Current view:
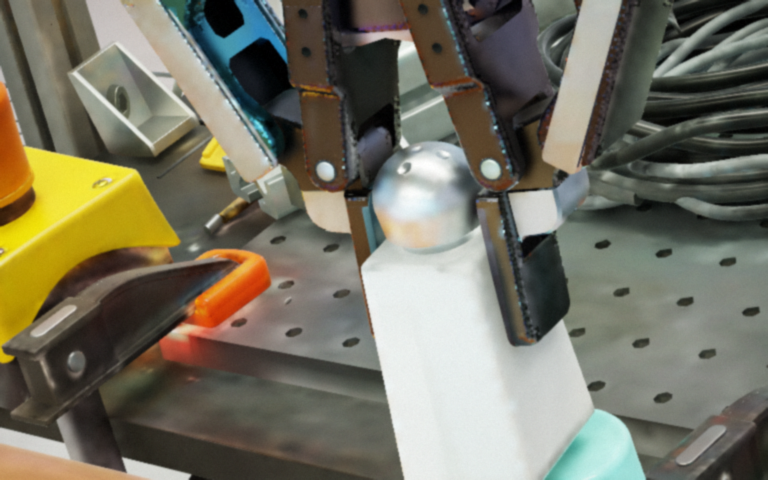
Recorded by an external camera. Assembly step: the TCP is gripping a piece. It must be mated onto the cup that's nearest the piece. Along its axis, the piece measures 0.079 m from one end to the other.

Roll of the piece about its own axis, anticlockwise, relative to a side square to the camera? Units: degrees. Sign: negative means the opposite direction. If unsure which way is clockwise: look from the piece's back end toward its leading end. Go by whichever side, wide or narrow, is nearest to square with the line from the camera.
-35

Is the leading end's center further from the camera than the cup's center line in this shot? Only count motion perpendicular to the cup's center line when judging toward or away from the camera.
No

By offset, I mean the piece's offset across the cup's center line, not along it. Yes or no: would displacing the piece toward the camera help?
No

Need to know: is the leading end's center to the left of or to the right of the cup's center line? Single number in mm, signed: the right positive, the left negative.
-11

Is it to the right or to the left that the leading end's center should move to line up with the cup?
Right

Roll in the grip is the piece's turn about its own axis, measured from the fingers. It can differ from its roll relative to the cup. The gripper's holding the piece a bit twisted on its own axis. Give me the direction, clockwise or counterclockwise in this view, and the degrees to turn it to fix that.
Counterclockwise, 2°

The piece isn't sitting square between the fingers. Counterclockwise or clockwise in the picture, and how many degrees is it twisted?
Clockwise, 2°

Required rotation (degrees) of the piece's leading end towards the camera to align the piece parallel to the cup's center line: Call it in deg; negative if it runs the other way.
-1
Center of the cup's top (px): (549, 448)
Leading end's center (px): (501, 448)
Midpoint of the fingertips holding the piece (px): (473, 327)
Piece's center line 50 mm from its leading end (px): (449, 263)
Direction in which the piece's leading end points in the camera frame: [0.25, 0.87, 0.43]
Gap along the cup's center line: 5 mm
